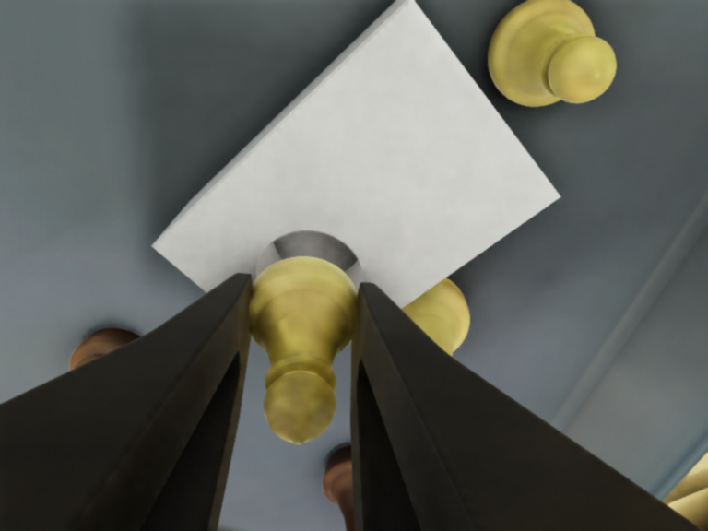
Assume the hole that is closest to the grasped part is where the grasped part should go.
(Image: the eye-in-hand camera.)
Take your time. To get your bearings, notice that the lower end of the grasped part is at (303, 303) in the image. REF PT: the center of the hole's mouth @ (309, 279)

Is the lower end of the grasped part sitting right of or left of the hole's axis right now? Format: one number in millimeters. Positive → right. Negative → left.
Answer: -0.1
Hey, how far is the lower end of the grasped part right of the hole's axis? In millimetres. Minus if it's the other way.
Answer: -0.1
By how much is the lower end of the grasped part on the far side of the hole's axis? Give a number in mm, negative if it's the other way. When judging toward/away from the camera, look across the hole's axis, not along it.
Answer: -0.4
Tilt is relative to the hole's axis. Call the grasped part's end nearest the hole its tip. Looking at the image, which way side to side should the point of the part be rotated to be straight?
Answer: Right
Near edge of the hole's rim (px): (320, 231)
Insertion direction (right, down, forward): [0.03, -0.48, 0.88]
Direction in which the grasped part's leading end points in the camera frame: [-0.06, -0.49, 0.87]
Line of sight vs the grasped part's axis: 33°
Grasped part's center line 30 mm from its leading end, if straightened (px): (278, 416)
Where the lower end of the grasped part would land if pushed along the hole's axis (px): (309, 277)
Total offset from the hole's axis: 0.5 mm
